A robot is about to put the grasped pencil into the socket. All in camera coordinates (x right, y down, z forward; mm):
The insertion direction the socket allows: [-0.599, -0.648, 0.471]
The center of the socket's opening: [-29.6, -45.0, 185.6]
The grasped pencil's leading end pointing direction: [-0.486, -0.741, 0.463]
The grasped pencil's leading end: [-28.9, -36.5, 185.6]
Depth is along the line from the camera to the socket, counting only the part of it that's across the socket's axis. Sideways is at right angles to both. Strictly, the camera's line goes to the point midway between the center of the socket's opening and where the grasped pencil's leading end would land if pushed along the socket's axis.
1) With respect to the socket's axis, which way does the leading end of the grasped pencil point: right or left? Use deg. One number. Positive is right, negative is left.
8

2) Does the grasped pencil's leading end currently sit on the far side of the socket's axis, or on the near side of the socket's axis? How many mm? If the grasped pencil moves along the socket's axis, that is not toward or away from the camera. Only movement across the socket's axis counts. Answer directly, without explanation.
2.9 mm to the far side

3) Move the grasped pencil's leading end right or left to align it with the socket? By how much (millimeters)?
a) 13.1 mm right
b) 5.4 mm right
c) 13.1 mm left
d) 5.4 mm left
b
